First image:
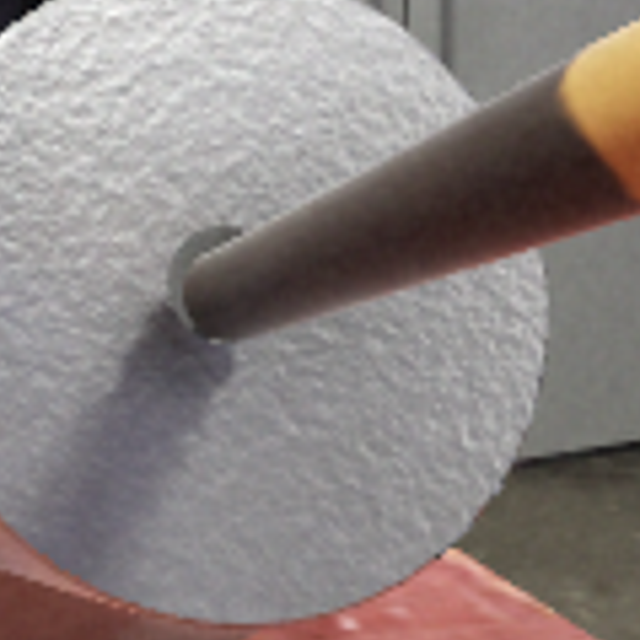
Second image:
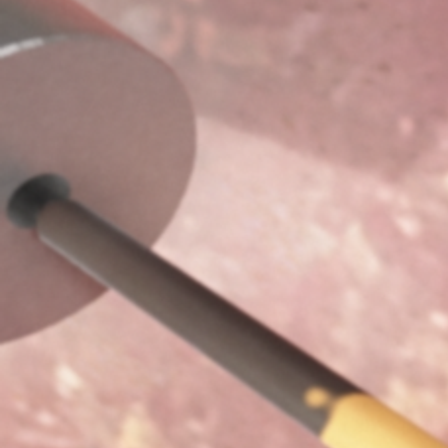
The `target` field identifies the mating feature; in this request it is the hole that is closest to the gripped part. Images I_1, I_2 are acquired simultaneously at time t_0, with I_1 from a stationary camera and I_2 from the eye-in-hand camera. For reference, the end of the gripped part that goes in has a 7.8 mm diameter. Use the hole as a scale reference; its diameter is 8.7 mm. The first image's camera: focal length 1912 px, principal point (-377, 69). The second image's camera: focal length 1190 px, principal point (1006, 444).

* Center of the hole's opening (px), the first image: (226, 284)
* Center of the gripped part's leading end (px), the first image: (217, 301)
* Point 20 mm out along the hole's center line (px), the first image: (339, 262)
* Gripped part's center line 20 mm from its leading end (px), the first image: (342, 247)
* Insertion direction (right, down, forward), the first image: [-0.05, 0.18, 0.98]
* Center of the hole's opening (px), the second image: (39, 201)
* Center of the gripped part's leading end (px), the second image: (52, 214)
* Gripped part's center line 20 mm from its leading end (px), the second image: (165, 292)
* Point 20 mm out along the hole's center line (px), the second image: (164, 286)
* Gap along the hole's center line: 1.2 mm
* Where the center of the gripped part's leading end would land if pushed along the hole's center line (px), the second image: (44, 208)
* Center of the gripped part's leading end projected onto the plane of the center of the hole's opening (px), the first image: (211, 302)

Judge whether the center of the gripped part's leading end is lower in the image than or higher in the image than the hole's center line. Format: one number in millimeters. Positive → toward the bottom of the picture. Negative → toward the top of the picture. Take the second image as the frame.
0.4

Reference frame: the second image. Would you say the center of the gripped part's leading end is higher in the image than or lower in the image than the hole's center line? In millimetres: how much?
0.4 mm lower

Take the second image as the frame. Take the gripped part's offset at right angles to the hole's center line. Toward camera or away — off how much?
1.7 mm away from the camera.

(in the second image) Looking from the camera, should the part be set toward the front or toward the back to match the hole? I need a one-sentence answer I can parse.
It should be set toward the front.

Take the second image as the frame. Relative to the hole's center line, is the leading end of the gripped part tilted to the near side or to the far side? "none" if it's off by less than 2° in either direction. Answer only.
Far side

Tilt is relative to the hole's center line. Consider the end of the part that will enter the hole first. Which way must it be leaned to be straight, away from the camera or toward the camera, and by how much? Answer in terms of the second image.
Toward the camera, 6.8°

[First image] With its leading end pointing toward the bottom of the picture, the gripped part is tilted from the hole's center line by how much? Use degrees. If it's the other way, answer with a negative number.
5.5
